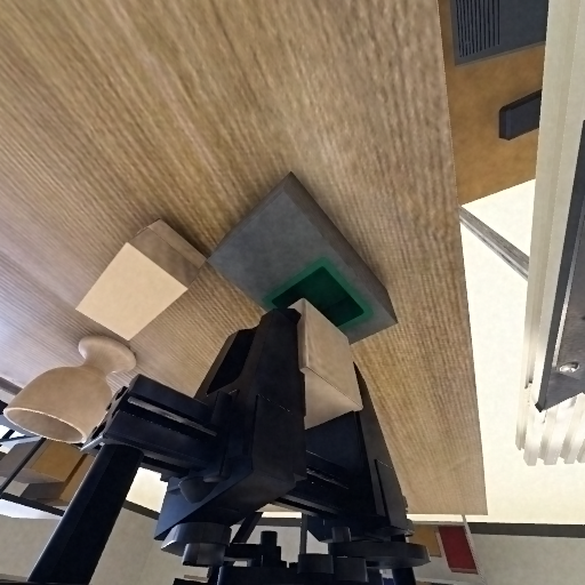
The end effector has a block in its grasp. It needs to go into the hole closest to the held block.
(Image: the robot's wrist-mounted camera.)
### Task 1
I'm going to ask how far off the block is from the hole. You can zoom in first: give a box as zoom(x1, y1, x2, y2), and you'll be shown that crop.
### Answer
zoom(190, 210, 400, 420)
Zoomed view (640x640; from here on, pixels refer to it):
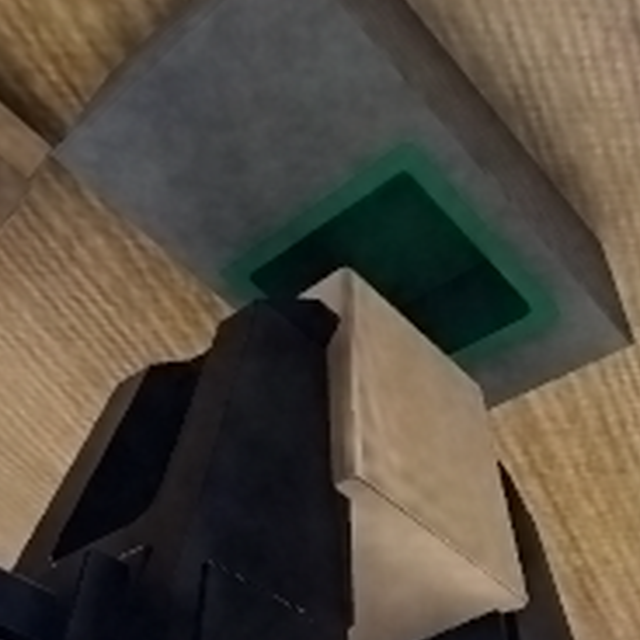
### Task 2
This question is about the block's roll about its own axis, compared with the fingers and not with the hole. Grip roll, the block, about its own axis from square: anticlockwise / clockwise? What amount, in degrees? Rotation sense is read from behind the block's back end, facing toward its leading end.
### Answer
1 deg clockwise
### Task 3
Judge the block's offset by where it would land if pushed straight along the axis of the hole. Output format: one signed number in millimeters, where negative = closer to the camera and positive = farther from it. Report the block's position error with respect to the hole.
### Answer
3.7
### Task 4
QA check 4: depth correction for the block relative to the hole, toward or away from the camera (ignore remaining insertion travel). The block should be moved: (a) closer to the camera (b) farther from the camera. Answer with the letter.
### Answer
a
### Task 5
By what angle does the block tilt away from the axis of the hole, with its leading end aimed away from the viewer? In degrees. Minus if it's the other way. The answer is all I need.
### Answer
0
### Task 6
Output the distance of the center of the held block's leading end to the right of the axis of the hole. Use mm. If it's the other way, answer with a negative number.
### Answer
-6.9
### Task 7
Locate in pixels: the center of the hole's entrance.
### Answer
(389, 293)
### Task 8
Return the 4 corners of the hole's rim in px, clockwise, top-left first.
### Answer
(244, 276), (405, 168), (536, 311), (376, 392)
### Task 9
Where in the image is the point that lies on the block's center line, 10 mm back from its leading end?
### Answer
(336, 439)
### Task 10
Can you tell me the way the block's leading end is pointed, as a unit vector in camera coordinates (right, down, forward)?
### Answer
[0.01, -0.61, 0.79]
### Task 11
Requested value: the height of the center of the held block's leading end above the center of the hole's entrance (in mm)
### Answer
14.8
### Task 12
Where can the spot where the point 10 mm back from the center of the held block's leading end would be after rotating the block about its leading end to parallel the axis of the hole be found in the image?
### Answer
(329, 438)
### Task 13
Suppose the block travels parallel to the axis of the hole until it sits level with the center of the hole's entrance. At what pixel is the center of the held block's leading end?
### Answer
(342, 308)
